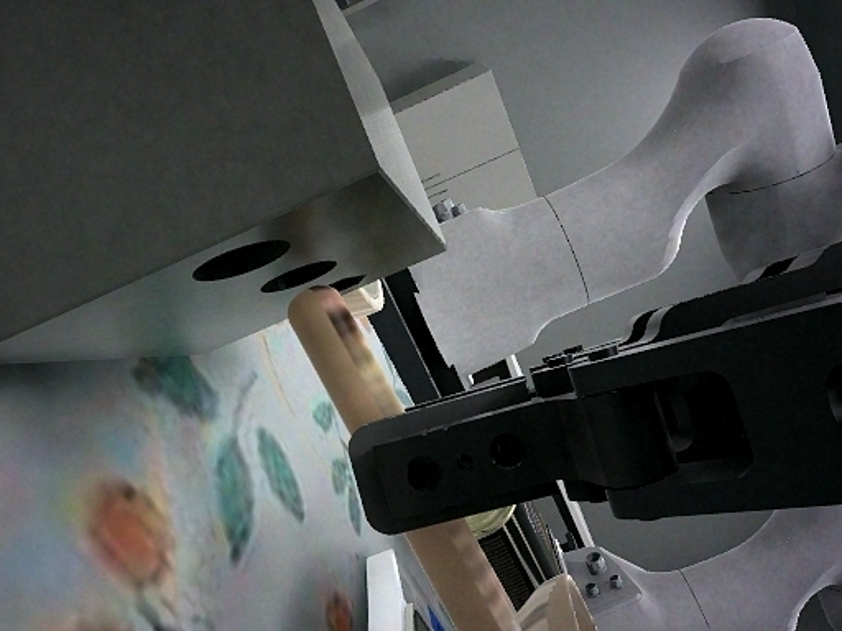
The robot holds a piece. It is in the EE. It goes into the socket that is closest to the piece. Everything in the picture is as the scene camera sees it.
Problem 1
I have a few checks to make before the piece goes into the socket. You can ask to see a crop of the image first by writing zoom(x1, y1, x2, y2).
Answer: zoom(200, 200, 420, 420)
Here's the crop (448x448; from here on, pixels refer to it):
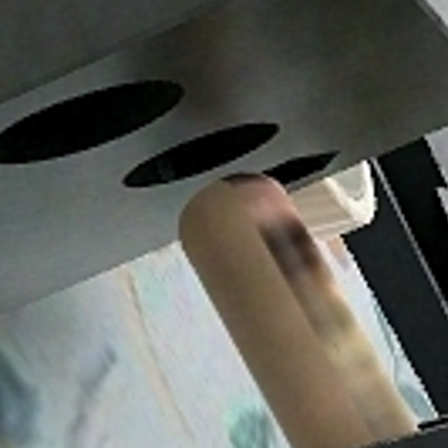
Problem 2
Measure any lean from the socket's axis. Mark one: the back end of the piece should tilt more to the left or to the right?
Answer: left
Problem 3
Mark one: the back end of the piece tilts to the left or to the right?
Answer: right
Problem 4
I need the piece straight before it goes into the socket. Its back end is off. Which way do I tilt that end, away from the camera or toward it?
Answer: Away from the camera.
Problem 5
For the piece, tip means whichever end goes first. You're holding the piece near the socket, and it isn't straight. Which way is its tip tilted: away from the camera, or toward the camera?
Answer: away
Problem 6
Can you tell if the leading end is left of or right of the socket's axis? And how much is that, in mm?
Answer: 0.2 mm right
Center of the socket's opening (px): (201, 155)
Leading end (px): (215, 186)
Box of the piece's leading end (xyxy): [172, 161, 258, 210]
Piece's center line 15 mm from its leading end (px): (281, 305)
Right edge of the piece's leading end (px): (258, 164)
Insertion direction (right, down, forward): [-0.37, -0.92, 0.09]
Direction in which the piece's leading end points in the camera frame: [-0.49, -0.86, 0.12]
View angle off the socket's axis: 78°
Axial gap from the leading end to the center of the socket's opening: 2.8 mm
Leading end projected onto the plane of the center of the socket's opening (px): (206, 163)
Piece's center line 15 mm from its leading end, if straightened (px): (265, 313)
